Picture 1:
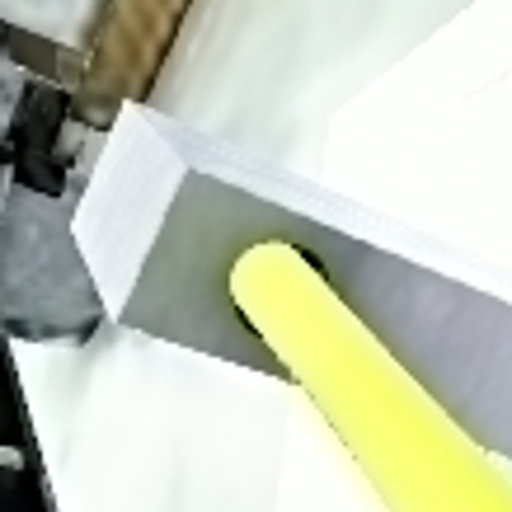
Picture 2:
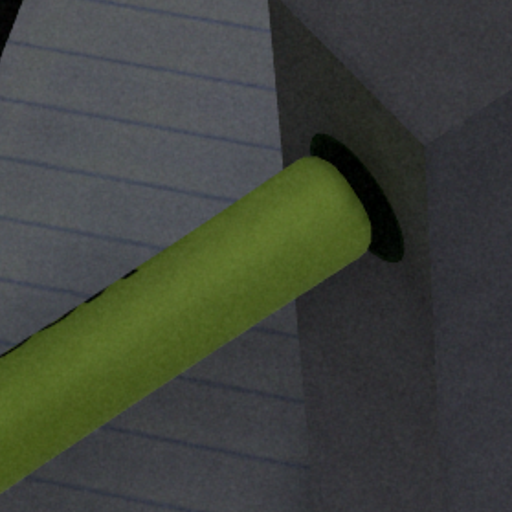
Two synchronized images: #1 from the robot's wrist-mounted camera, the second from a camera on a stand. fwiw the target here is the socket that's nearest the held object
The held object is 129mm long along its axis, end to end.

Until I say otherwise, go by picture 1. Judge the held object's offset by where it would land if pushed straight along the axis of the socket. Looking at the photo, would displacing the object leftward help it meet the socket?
No
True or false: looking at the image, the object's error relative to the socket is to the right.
False
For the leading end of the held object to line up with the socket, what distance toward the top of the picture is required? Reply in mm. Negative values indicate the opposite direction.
-4.4
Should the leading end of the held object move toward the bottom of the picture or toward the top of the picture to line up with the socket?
down
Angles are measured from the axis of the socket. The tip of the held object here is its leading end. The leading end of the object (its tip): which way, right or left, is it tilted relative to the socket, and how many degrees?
Left, 4°
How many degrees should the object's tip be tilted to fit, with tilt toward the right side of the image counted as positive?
4°
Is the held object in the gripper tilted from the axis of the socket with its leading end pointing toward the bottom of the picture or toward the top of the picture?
up
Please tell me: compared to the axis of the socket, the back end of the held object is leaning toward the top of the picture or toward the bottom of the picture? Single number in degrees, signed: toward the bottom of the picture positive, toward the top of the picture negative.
7
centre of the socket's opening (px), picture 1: [282, 292]
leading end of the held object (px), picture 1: [263, 272]
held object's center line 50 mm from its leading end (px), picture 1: [434, 483]
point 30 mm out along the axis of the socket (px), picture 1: [357, 380]
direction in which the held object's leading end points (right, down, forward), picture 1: [-0.37, -0.48, 0.79]
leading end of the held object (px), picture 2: [349, 195]
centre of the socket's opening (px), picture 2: [357, 198]
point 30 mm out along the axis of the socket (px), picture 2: [104, 363]
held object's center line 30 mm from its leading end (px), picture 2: [85, 366]
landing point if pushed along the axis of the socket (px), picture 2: [369, 182]
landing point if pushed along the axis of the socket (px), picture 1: [258, 266]
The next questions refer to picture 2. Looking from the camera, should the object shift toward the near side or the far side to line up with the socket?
Far side
